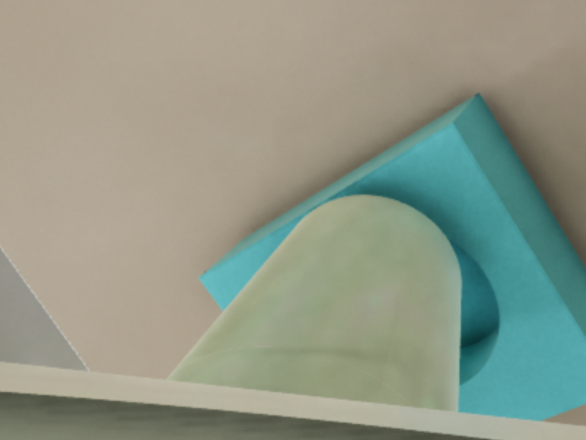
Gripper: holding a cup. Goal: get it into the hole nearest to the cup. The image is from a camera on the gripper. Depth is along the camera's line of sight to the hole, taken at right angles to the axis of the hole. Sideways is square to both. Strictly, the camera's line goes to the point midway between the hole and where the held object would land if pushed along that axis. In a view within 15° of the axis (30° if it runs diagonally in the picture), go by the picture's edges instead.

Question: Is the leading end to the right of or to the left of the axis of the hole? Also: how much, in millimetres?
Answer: left, 17.4 mm
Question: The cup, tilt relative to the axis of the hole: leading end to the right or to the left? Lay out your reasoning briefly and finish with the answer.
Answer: Leading end at [371, 277]
50 mm back along its center line: [342, 352]
If it were straight, that would be at [320, 345]
The difference has a component of 22.8 px to the right
At about 3.24 px/mm, that's 22.8 / 3.24 = 7.0 mm
Its rear end leans asin(7.0 / 50) = 8° that way, so its leading end points to the left
Answer: left
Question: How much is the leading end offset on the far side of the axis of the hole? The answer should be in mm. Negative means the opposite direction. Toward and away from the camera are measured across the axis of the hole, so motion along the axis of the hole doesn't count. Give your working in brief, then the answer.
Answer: Leading end at [371, 277], hole at [404, 312]
Gap along the axis ≈ 11.6 mm
Pushed straight in, it lands at [381, 264]
Its miss has a component of 27.1 px nearer to the camera
Scale that way ≈ 2.28 px/mm
Offset = 27.1 / 2.28 = 11.9 mm
Answer: -11.9
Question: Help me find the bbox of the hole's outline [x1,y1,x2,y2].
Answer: [315, 223, 499, 394]
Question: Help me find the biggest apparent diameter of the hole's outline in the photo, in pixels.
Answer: 192 px
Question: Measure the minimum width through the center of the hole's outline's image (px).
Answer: 162 px
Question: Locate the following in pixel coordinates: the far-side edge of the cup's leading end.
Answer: [330, 339]
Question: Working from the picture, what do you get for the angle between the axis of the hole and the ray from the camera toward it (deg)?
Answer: 32 degrees
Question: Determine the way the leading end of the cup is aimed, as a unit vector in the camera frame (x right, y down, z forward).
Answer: [0.17, -0.50, 0.85]
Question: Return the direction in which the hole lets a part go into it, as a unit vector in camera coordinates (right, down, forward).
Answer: [0.31, -0.46, 0.84]
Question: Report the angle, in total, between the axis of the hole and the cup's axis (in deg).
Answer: 9 degrees
